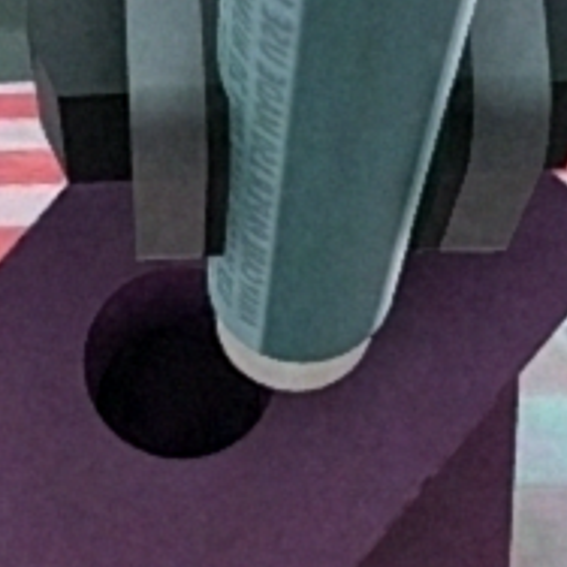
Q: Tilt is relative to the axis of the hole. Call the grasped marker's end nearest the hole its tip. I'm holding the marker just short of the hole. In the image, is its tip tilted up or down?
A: Down
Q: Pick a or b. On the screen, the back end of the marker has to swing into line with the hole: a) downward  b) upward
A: a
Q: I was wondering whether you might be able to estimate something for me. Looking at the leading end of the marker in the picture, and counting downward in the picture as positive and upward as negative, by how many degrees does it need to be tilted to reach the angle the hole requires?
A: -13°
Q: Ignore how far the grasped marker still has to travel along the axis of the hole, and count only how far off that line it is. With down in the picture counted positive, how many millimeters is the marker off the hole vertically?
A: -3 mm
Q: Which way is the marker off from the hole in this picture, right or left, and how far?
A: Right, 10 mm
